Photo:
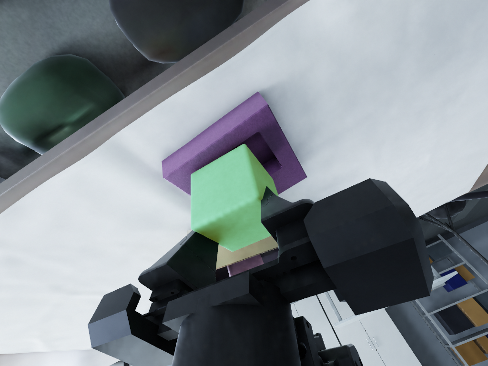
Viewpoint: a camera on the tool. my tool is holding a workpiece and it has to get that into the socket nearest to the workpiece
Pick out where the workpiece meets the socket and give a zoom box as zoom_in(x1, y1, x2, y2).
zoom_in(130, 70, 310, 250)
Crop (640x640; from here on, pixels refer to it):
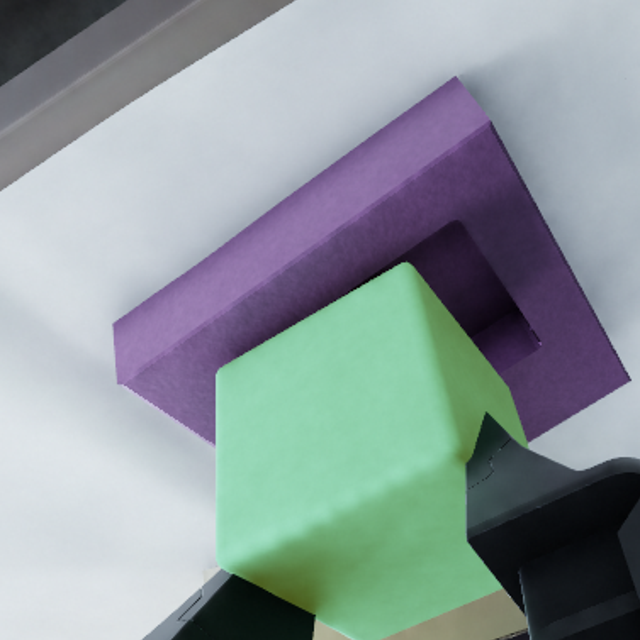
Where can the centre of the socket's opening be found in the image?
(414, 347)
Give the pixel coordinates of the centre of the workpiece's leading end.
(369, 377)
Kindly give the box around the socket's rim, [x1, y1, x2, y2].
[264, 216, 543, 448]
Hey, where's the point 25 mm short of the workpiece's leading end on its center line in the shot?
(382, 447)
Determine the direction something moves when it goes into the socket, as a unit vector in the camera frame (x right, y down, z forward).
[-0.29, -0.70, 0.65]
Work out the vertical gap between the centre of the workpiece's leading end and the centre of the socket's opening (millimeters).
7.7
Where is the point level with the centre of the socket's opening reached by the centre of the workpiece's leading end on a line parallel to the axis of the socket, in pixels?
(362, 359)
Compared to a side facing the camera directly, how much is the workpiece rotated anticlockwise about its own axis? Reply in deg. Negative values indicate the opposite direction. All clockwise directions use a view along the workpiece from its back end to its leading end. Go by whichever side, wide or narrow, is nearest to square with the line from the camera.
26
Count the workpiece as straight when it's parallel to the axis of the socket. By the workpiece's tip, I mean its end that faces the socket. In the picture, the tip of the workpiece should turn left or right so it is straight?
left
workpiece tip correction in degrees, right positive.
-8
